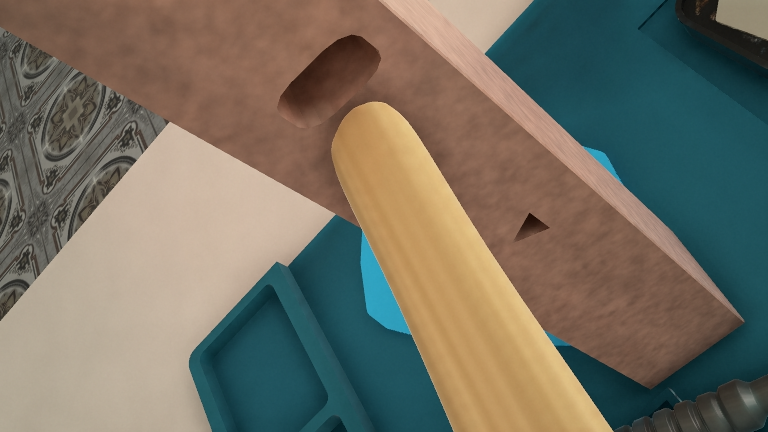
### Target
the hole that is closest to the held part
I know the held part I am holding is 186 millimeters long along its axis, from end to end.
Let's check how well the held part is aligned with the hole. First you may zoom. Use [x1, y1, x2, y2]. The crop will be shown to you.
[190, 0, 520, 330]
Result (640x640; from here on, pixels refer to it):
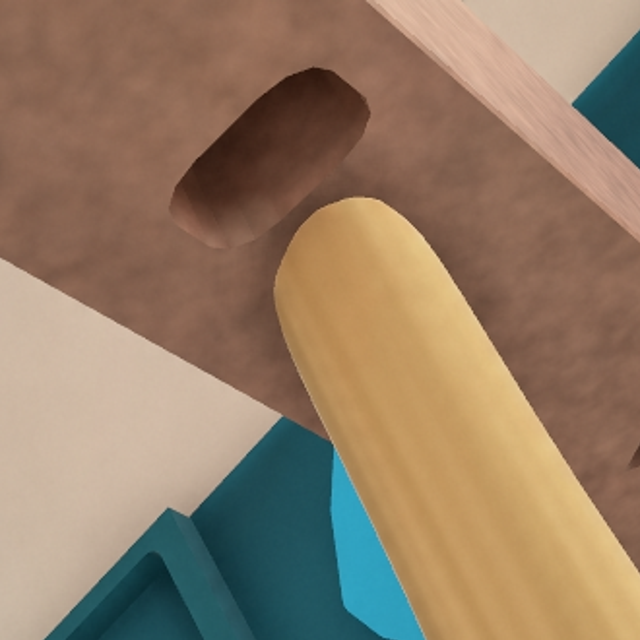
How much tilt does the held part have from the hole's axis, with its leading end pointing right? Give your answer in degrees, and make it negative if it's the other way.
-0.5
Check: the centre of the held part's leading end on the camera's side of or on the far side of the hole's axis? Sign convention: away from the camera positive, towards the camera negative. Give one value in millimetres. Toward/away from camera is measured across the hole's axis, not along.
2.8
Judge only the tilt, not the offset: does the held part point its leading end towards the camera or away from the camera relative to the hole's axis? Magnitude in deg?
away, 0.5°
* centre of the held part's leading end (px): (319, 226)
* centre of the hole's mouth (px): (269, 161)
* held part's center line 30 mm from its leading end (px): (525, 603)
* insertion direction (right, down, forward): [-0.34, -0.69, 0.64]
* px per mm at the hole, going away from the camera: 12.9
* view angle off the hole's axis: 40.5°
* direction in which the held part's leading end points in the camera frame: [-0.35, -0.68, 0.65]
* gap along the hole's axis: 4.1 mm
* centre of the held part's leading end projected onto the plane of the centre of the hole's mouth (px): (298, 186)
